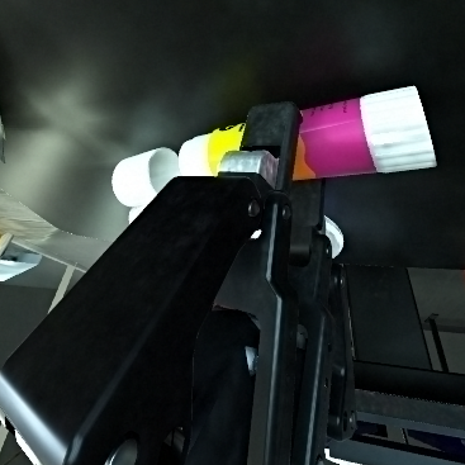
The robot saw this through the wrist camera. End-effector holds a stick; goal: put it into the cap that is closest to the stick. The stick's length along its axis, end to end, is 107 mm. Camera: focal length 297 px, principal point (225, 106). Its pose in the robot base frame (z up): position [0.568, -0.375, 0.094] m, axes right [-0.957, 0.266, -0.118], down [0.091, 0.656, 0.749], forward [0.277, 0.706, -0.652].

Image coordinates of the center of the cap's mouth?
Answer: (167, 173)
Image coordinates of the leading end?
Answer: (192, 162)
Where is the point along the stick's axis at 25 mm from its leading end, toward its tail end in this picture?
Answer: (231, 155)
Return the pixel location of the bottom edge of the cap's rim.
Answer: (172, 198)
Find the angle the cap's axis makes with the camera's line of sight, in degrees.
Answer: 48
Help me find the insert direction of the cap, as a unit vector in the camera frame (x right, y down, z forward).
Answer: [-0.83, 0.29, 0.48]
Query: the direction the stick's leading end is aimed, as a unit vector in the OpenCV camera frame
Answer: [-0.83, 0.22, 0.51]
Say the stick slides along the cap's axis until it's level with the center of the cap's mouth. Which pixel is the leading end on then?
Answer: (165, 168)
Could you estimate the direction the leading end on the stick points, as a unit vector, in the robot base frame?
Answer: [0.96, 0.28, -0.07]
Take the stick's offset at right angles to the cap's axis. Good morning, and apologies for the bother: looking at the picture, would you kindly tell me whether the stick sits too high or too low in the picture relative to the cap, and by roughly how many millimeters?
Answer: Too high, by 2.7 mm
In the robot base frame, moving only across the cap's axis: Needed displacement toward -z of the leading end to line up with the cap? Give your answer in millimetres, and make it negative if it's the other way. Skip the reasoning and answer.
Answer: -1.9
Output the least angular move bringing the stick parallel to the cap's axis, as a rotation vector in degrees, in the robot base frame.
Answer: [1, -4, 1]
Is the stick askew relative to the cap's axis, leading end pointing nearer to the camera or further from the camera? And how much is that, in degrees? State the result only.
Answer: 1° further
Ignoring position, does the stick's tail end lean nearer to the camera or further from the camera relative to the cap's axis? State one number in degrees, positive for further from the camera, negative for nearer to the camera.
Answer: -1
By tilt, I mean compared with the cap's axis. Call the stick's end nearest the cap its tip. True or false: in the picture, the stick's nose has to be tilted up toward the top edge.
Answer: False
